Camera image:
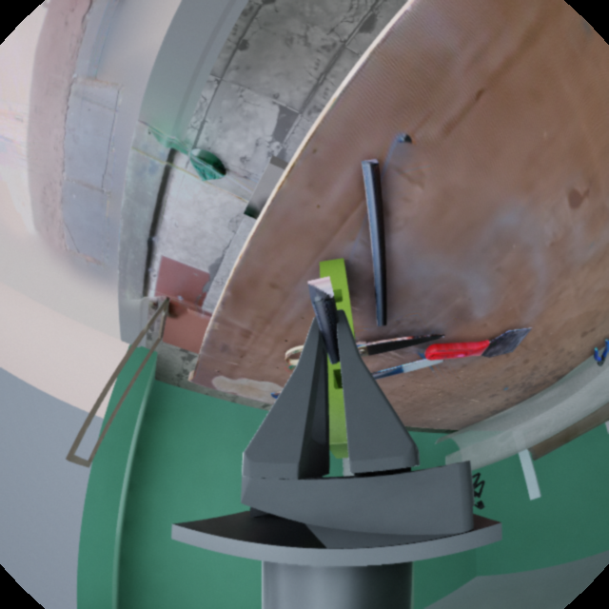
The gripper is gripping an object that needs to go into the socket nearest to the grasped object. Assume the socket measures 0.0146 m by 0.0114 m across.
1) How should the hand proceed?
Swing the object's back end 2 degrees further from the camera, pivoting on its leading end. Twist it 6 degrees clockwise, as seen from its back end. Then slide it straight in.

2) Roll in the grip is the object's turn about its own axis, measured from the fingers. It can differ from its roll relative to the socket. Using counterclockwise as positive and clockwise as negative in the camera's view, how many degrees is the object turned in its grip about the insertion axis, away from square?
+7°

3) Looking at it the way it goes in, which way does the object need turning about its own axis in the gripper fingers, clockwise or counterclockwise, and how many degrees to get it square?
7° clockwise

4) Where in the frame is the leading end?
(337, 354)

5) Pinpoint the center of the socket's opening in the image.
(342, 378)

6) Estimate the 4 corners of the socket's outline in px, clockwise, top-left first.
(333, 369), (349, 367), (351, 387), (334, 389)

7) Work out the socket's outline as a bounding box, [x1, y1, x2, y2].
[333, 367, 351, 389]

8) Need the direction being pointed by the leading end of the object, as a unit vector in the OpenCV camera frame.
[0.21, 0.62, 0.76]

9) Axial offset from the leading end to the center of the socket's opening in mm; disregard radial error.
32 mm

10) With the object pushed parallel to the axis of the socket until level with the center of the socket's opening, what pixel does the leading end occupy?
(343, 378)

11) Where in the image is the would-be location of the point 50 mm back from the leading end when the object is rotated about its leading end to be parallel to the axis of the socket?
(322, 294)

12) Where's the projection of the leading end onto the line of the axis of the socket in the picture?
(336, 354)
